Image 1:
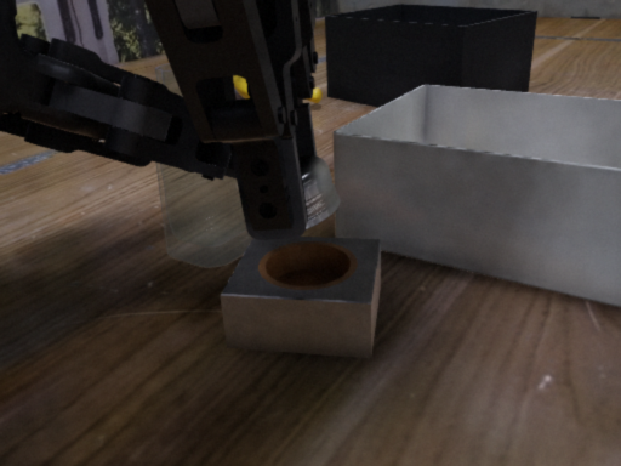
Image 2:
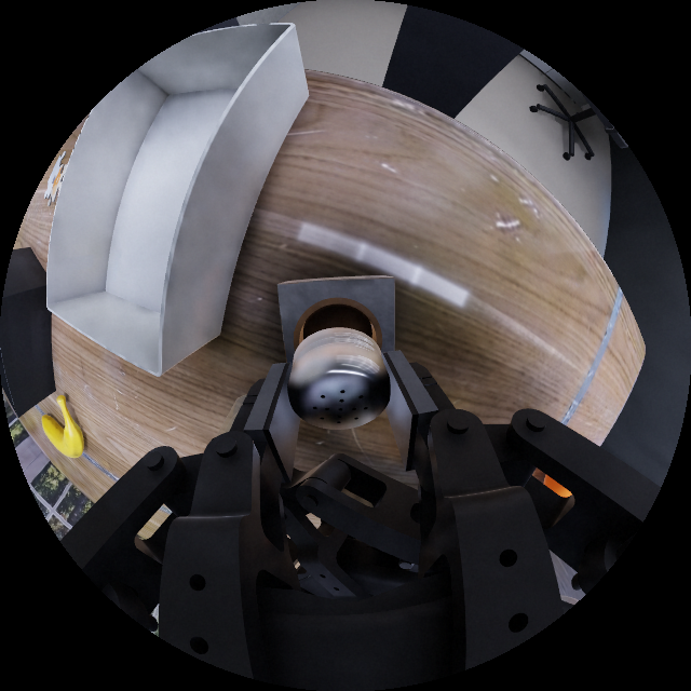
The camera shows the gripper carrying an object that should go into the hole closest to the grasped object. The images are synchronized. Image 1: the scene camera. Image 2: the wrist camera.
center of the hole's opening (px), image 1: (307, 263)
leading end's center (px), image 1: (301, 215)
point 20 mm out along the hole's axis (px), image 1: (305, 220)
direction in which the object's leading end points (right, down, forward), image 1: [0.37, 0.85, 0.37]
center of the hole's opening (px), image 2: (337, 342)
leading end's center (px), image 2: (337, 364)
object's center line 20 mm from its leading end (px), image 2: (340, 407)
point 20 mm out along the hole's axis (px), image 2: (338, 358)
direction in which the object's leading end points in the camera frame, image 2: [-0.07, -0.62, 0.79]
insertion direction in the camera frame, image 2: [-0.04, -0.32, 0.95]
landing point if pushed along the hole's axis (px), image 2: (337, 345)
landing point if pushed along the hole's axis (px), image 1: (304, 263)
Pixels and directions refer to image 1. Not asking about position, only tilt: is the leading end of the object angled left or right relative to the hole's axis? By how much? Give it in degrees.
right, 19.2 degrees
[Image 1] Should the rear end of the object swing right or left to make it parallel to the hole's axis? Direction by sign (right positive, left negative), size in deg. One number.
19.2
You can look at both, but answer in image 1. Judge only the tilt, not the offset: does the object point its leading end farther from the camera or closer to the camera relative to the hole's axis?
closer
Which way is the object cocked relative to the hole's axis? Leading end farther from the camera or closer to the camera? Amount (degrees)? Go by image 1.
closer, 3.3 degrees
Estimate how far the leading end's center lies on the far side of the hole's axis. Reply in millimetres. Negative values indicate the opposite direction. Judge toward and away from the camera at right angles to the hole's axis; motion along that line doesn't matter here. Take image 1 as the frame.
0.6
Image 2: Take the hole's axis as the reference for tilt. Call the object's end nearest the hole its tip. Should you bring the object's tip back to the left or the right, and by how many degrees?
The right, 1.6°
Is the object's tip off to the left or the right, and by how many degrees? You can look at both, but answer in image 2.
The left, 1.6°
